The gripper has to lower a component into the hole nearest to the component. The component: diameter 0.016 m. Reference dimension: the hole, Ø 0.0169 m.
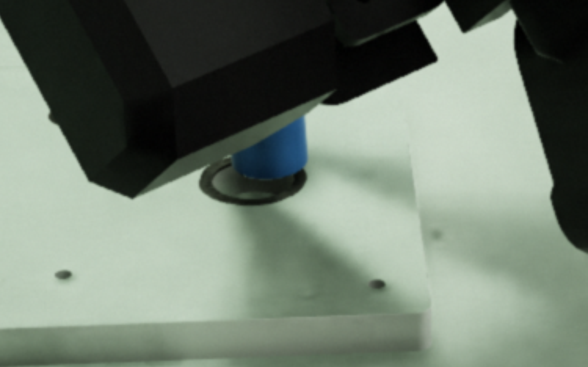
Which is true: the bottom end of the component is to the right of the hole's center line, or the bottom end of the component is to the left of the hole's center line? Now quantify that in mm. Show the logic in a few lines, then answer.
Leading end at (270, 162), hole at (253, 178)
Gap along the axis ≈ 2.1 mm
Pushed straight in, it lands at (270, 171)
Its miss has a component of 17.6 px right
Scale that way ≈ 4.8 px/mm
Offset = 17.6 / 4.8 = 3.7 mm
Final answer: right, 3.7 mm
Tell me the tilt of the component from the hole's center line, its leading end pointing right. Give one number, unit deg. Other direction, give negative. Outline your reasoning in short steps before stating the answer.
Leading end at (270, 162)
10 mm back along its center line: (266, 119)
If it were straight, that would be at (268, 120)
The difference has a component of 2.1 px left
At about 4.84 px/mm, that's 2.1 / 4.84 = 0.4 mm
Its top leans asin(0.4 / 10) = 2° that way, so its leading end points right
Final answer: 2
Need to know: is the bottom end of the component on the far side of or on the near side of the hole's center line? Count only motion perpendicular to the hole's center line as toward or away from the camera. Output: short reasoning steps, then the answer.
Leading end at (270, 162), hole at (253, 178)
Gap along the axis ≈ 2.1 mm
Pushed straight in, it lands at (270, 171)
Its miss has a component of 6.9 px to the far side
Scale that way ≈ 2.33 px/mm
Offset = 6.9 / 2.33 = 3.0 mm
Final answer: far side
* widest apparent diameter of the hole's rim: 82 px
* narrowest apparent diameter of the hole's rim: 40 px
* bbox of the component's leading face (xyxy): [232, 144, 308, 180]
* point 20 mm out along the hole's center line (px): (249, 93)
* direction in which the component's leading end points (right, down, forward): [0.06, 0.86, 0.50]
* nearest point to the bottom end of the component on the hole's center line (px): (252, 170)
